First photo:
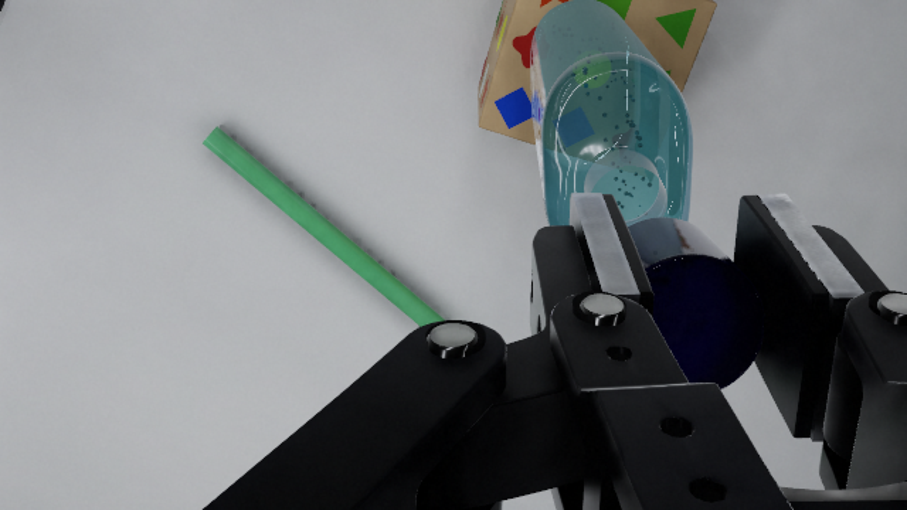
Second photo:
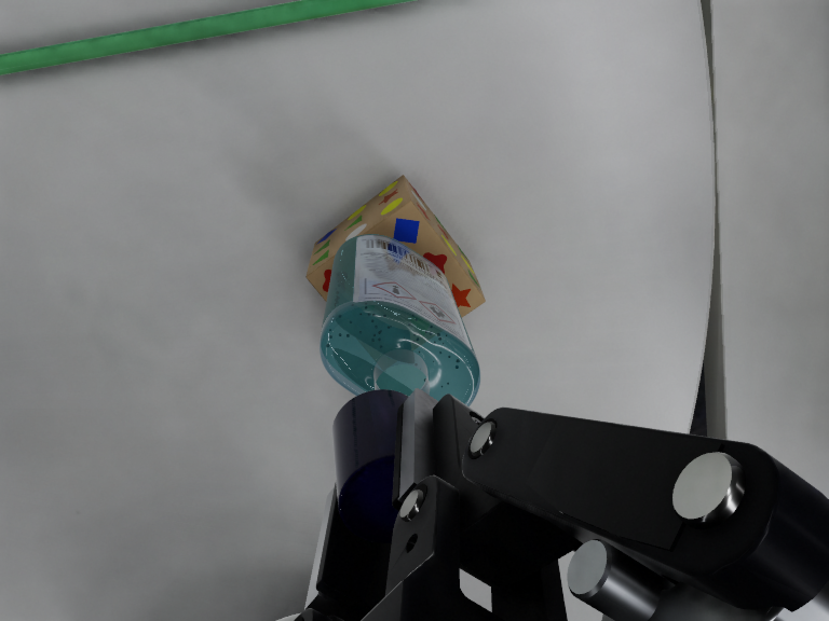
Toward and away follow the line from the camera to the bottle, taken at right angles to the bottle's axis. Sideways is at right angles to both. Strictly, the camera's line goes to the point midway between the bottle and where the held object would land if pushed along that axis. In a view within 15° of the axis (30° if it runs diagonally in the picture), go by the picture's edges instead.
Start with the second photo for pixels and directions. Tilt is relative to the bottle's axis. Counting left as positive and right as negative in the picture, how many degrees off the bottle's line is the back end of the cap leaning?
-5°

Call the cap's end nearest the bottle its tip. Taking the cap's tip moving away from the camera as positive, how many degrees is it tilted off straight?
-5°

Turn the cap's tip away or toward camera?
away

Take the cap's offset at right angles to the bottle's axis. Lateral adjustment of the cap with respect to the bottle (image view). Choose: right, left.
Right

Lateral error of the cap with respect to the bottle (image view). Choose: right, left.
Left

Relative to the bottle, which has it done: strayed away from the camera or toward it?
toward

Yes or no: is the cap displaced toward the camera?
Yes

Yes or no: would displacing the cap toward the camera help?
No
